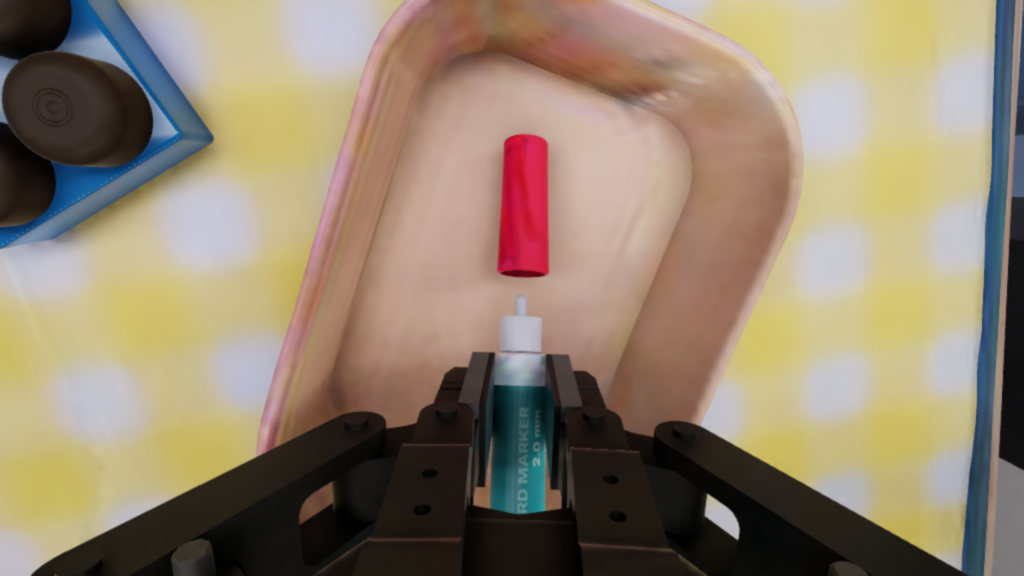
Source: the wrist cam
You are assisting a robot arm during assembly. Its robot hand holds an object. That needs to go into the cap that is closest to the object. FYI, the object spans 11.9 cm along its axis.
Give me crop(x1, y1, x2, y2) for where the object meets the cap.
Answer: crop(380, 220, 630, 470)
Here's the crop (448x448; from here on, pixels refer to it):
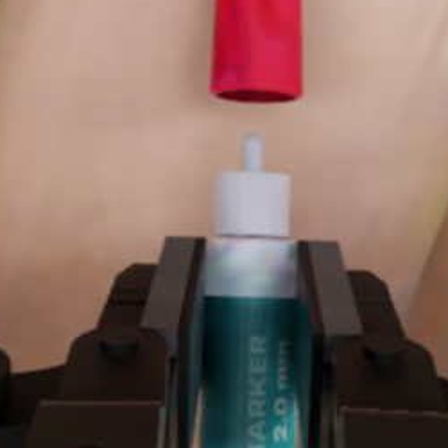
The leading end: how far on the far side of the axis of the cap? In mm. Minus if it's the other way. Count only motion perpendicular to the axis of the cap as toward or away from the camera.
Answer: -1.7
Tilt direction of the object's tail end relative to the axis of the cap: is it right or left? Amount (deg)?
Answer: right, 0.5 degrees
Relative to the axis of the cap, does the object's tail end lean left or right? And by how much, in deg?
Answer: right, 0.5 degrees
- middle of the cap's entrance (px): (256, 96)
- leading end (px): (253, 133)
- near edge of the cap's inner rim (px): (256, 89)
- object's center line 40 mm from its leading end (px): (249, 374)
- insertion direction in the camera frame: [0.03, -0.99, 0.13]
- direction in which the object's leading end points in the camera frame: [0.02, -0.99, 0.15]
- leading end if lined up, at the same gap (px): (255, 134)
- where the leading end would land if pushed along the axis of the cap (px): (254, 94)
